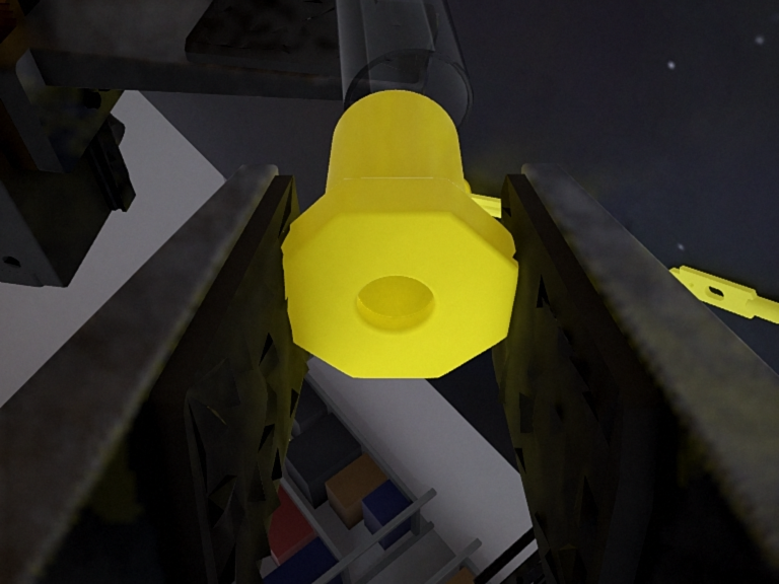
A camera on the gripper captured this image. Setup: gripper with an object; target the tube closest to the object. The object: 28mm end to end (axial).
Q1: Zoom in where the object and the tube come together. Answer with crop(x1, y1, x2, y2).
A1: crop(180, 0, 630, 450)
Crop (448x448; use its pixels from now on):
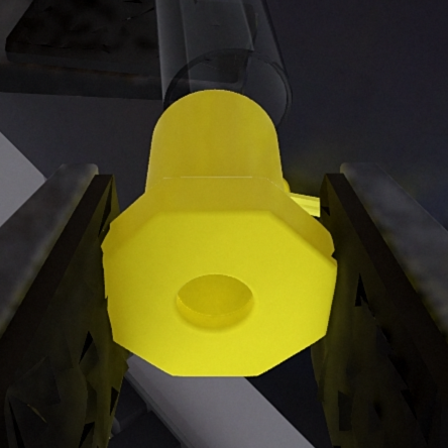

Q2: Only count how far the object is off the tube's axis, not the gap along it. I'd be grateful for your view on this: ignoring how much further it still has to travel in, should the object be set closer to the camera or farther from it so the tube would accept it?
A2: farther

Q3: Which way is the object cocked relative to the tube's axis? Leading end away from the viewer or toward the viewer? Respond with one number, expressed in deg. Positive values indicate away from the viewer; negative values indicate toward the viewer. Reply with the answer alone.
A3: 8

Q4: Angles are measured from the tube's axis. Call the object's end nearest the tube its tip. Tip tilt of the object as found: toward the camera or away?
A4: As found, the tip is tilted 8° away from the camera.

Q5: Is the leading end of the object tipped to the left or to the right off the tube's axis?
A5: right
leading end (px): (214, 145)
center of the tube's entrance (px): (228, 107)
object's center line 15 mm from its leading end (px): (214, 218)
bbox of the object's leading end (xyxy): [152, 88, 277, 195]
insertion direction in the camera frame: [-0.10, -0.78, 0.61]
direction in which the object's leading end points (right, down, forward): [0.01, -0.70, 0.71]
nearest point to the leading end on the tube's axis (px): (239, 168)
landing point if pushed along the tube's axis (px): (205, 85)
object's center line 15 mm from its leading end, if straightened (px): (228, 230)
